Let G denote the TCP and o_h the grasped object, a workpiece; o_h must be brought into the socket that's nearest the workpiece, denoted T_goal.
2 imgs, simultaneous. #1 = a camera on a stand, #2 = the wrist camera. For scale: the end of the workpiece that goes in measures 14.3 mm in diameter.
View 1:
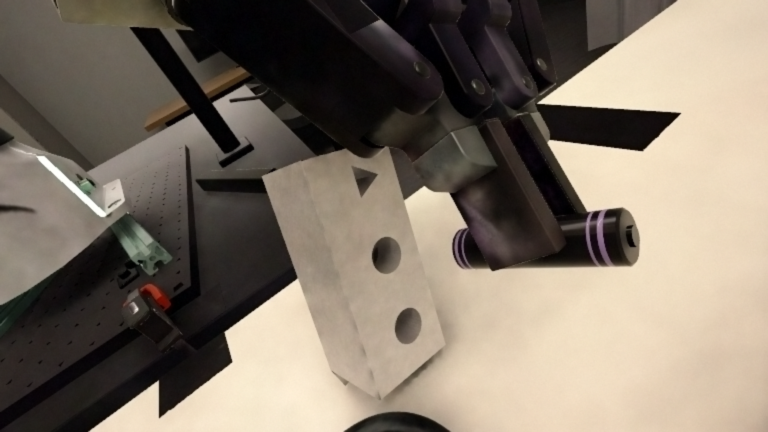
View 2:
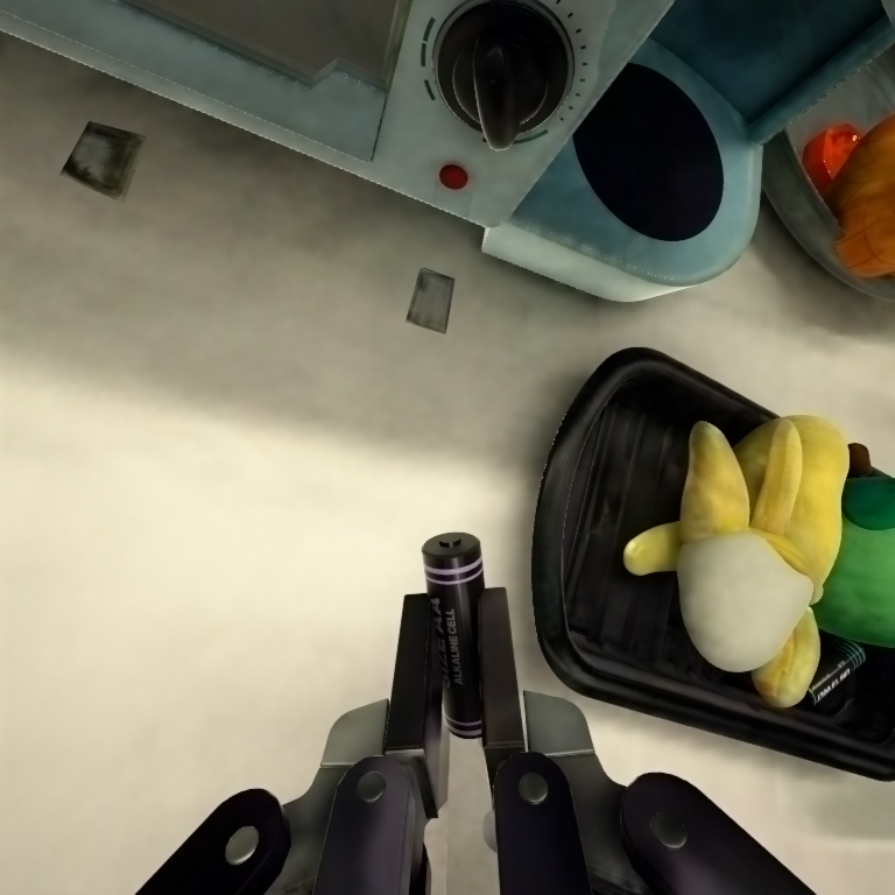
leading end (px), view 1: (464, 249)
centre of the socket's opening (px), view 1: (387, 255)
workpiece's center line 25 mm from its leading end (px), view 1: (533, 243)
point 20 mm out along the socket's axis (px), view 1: (421, 257)
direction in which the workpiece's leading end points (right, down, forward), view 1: [-0.62, 0.13, 0.77]
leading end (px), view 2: (471, 718)
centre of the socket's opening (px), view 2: (510, 829)
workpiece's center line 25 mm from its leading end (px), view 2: (461, 633)
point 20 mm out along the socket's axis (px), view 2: (506, 762)
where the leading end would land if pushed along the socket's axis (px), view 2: (478, 831)
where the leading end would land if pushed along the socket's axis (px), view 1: (401, 246)
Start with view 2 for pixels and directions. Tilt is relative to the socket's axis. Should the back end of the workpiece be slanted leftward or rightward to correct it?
It should be slanted rightward.
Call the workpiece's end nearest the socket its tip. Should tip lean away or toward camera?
toward
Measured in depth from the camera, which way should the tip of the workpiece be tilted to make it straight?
Toward the camera
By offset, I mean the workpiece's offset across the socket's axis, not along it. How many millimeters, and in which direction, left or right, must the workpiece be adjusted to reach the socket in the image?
8 mm, right
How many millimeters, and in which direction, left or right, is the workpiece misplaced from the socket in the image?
8 mm, left
